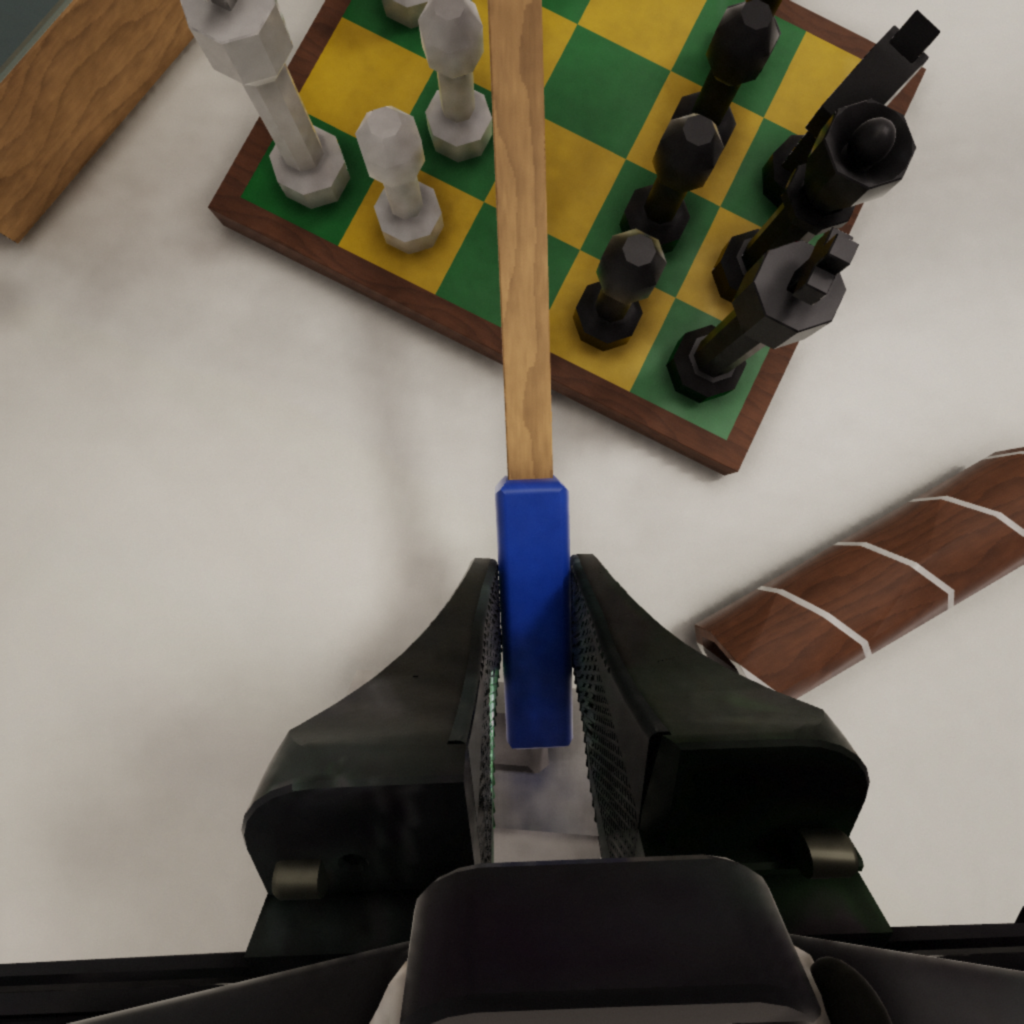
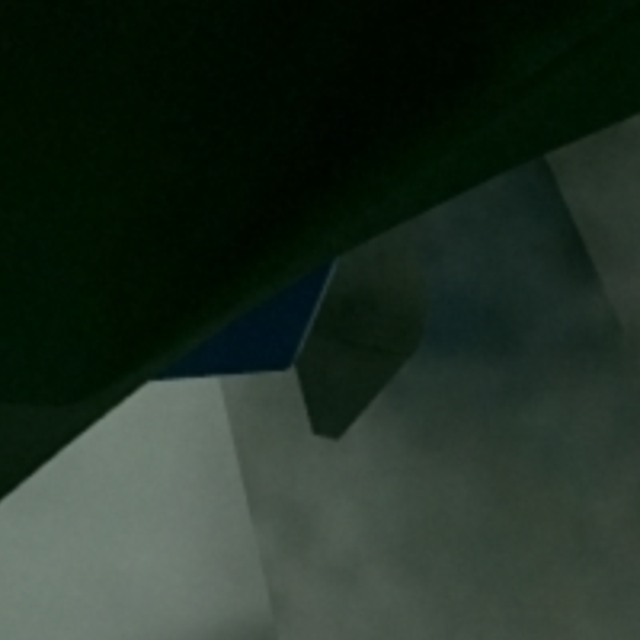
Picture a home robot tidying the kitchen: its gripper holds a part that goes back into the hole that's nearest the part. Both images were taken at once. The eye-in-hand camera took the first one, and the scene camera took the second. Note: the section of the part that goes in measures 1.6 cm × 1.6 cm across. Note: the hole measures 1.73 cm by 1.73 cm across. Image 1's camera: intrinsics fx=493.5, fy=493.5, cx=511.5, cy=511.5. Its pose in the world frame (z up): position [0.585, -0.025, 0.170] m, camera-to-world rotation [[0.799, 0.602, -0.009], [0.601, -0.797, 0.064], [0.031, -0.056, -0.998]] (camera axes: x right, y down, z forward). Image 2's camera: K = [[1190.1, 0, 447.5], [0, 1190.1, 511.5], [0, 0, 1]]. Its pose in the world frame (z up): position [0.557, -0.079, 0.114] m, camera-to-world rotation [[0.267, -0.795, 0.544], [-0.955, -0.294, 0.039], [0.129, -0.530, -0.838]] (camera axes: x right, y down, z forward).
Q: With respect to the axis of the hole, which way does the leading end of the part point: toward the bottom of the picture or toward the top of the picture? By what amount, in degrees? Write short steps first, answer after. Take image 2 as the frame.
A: Leading end at (298, 247)
10 mm back along its center line: (179, 250)
If it were straight, that would be at (185, 215)
The difference has a component of 34.7 px toward the bottom of the picture
At about 13.41 px/mm, that's 34.7 / 13.41 = 2.6 mm
Its tail end leans asin(2.6 / 10) = 15° that way, so its leading end points toward the top of the picture
So: up, 15°
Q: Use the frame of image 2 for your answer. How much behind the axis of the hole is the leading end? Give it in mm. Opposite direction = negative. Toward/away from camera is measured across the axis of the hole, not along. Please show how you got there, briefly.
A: Image 2: leading end at (298, 247), hole at (350, 311)
Image 1: leading end at (538, 733), hole at (513, 741)
Let g be the gap along the axis, d the offset away from image 2's camera, and s the offset downward in image 2
s ≈ -3.8 mm
In image 2 it looks 5.2 mm out along the axis: 0.85 g + 0.53 d + 0.01 s = 5.2
In image 1 it looks 5.9 mm across the axis (right is positive): 0.69 d - 0.72 s = 5.9
Solving: g = 3.3 mm, d = 4.6 mm
So: +4.6
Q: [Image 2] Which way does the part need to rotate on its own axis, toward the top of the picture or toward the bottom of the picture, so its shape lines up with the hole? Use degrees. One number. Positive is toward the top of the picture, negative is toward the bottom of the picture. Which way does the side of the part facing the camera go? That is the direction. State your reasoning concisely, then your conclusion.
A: Across its leading end, its midline runs from (276, 308) to (324, 180)
Matched to the hole, that would run from (275, 306) to (325, 182)
So it's rolled about 2° toward the top of the picture
So: -2
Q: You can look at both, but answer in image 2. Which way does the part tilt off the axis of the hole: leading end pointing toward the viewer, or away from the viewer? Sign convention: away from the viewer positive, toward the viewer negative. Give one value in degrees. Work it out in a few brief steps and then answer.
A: If it were straight, the part would be seen about 61° from end-on
It's seen about 64° from end-on
Its tail end leans 64 - 61 = 3° away from the viewer, so its leading end points toward the viewer
So: -3
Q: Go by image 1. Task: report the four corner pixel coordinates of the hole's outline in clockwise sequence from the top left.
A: (482, 711), (546, 716), (549, 774), (477, 768)
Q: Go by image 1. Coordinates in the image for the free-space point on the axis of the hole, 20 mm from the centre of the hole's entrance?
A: (522, 681)
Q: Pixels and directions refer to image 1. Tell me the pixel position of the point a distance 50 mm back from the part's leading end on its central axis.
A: (532, 542)
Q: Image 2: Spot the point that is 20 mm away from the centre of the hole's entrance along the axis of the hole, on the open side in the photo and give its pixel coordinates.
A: (111, 251)
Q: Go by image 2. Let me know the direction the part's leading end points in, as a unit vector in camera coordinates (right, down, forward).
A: [0.84, -0.14, 0.53]
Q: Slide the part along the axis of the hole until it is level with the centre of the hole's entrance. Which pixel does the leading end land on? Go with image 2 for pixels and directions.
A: (333, 257)
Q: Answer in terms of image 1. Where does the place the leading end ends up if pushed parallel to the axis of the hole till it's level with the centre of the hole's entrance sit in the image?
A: (536, 742)
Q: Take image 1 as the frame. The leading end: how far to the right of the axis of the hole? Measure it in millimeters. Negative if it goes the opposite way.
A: +5.9
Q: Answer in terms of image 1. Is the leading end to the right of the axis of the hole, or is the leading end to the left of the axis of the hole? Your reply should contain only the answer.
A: right
